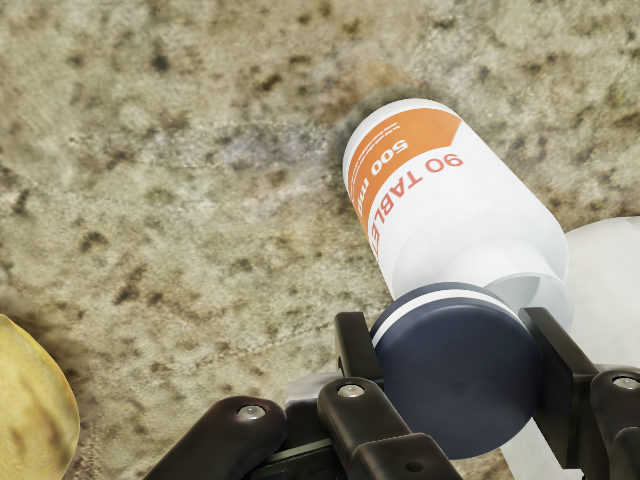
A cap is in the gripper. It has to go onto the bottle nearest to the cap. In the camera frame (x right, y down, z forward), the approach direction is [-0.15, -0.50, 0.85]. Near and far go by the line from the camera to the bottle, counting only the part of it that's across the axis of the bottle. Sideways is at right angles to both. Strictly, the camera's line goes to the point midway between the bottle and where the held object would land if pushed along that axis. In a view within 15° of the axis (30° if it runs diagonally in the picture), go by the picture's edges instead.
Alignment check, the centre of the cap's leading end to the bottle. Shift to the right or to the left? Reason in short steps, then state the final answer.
Leading end at (444, 357), bottle at (514, 324)
Gap along the axis ≈ 5.5 mm
Pushed straight on, it lands at (437, 342)
Its miss has a component of 75.2 px to the left
Scale that way ≈ 4.03 px/mm
Offset = 75.2 / 4.03 = 18.7 mm
Answer: Right

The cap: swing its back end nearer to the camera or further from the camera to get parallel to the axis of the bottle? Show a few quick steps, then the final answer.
Leading end at (444, 357)
10 mm back along its center line: (453, 377)
If it were straight, that would be at (458, 384)
The difference has a component of 7.6 px nearer to the camera
At about 3.14 px/mm, that's 7.6 / 3.14 = 2.4 mm
Its back end leans asin(2.4 / 10) = 14° that way, so its leading end points further from the camera
Answer: Further

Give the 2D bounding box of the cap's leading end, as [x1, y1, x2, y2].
[363, 280, 525, 428]

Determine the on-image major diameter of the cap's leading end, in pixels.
165

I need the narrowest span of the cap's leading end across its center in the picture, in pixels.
144

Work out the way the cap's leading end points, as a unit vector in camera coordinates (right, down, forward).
[-0.03, -0.31, 0.95]

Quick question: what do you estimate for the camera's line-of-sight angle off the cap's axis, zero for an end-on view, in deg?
30

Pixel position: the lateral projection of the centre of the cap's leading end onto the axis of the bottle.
(522, 338)
